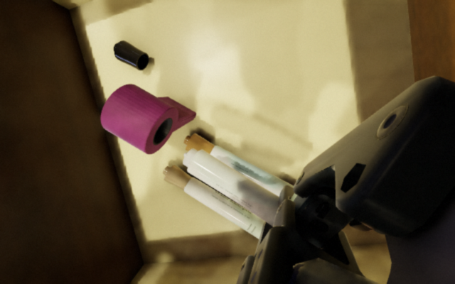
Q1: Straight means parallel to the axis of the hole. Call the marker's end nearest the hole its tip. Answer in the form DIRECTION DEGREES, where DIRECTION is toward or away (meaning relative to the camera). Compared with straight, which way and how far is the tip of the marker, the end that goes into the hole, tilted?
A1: away 9
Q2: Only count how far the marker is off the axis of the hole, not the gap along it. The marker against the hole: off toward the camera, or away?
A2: away
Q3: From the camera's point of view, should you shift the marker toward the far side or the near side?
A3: The near side
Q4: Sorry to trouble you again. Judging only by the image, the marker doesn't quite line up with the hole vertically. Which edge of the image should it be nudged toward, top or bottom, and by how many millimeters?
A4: Top, 5.9 mm
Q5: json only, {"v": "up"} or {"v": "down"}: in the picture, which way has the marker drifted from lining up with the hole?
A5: {"v": "down"}
